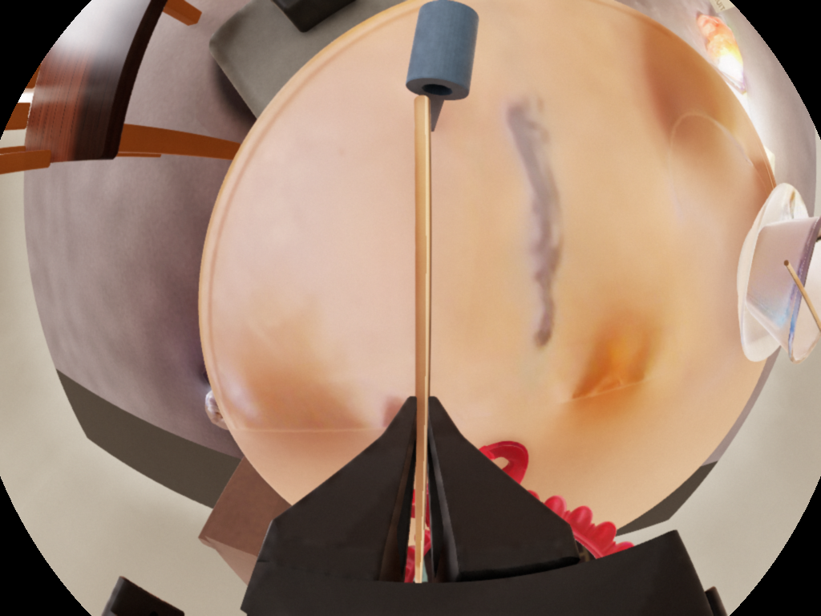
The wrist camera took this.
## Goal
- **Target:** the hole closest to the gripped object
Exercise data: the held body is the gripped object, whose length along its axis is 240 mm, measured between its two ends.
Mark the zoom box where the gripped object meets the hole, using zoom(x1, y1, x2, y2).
zoom(360, 60, 460, 160)
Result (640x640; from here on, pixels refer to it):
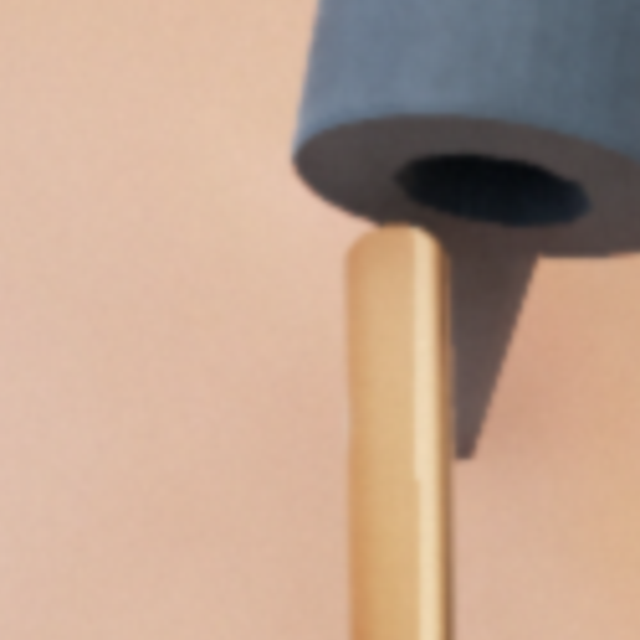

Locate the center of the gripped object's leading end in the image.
[395, 243]

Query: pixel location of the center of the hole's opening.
[492, 191]

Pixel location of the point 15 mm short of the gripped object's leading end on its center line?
[399, 480]

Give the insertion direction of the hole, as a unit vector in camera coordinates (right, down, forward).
[0.14, -0.93, -0.35]

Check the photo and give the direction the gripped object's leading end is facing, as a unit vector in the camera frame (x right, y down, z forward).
[0.00, -0.99, -0.17]

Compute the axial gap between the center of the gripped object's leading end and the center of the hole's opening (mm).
1.8

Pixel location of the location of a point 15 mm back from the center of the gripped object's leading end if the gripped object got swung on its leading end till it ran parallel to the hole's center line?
[356, 492]

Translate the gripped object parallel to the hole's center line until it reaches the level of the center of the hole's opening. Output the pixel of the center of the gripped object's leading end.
[400, 215]

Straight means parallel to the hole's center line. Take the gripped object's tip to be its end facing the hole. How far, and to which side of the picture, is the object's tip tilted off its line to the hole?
8° to the left

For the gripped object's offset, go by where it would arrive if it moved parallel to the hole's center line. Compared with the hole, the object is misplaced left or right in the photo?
Left

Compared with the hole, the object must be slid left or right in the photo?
Right

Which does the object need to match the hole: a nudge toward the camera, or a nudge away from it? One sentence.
It needs a nudge toward the camera.

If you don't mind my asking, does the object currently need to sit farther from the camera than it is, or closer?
closer

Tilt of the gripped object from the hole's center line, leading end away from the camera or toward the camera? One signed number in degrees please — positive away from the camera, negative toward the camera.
+11

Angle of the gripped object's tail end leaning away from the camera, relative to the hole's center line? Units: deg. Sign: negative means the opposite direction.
-11
